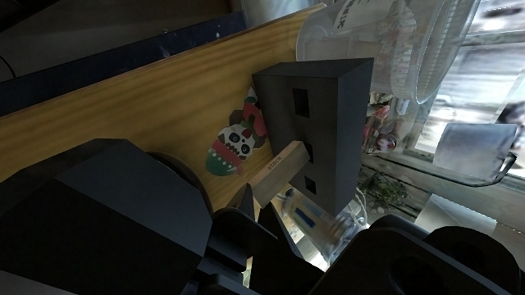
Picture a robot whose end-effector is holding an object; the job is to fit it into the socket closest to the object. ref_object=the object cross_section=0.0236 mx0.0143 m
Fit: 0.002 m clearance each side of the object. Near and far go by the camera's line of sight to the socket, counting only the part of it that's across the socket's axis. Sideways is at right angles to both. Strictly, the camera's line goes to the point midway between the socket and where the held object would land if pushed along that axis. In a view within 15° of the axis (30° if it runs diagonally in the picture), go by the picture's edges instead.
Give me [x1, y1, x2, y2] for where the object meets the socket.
[230, 100, 330, 200]
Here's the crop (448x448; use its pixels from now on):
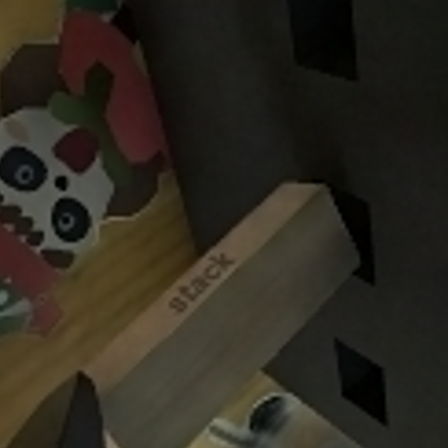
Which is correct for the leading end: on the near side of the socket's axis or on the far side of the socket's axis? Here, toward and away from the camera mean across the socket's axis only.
near side
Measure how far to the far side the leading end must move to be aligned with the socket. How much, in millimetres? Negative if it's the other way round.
6.4
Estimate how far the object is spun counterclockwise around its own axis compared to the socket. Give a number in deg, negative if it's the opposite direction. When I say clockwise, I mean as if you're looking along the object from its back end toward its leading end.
17
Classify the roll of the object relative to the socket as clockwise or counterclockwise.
counterclockwise
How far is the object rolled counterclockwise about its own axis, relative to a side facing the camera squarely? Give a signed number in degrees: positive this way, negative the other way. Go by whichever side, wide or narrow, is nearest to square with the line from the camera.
-35
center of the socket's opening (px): (344, 232)
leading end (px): (323, 221)
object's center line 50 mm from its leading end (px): (184, 358)
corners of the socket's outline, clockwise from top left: (311, 177), (368, 201), (376, 287), (322, 258)
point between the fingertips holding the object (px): (110, 427)
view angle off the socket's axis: 57°
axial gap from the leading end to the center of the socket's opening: 6.9 mm
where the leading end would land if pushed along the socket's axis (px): (342, 207)
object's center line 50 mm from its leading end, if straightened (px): (165, 336)
